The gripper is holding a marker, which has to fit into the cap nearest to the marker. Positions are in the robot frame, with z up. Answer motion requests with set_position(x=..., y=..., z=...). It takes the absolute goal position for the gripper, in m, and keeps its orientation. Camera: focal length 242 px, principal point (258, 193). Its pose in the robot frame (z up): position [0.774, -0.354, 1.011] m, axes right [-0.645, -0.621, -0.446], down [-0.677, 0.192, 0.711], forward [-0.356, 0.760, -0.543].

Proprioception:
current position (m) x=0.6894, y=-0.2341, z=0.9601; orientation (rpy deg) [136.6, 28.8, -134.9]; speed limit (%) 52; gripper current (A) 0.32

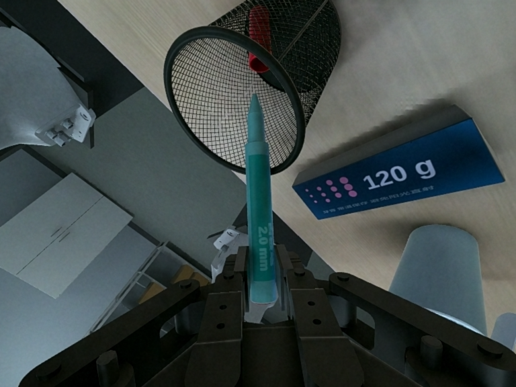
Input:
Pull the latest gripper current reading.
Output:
0.32 A

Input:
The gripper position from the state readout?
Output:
x=0.6894, y=-0.2341, z=0.9601

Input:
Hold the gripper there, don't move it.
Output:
set_position(x=0.6894, y=-0.2341, z=0.9601)

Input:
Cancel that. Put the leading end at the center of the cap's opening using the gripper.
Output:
set_position(x=0.7007, y=-0.2374, z=0.9390)
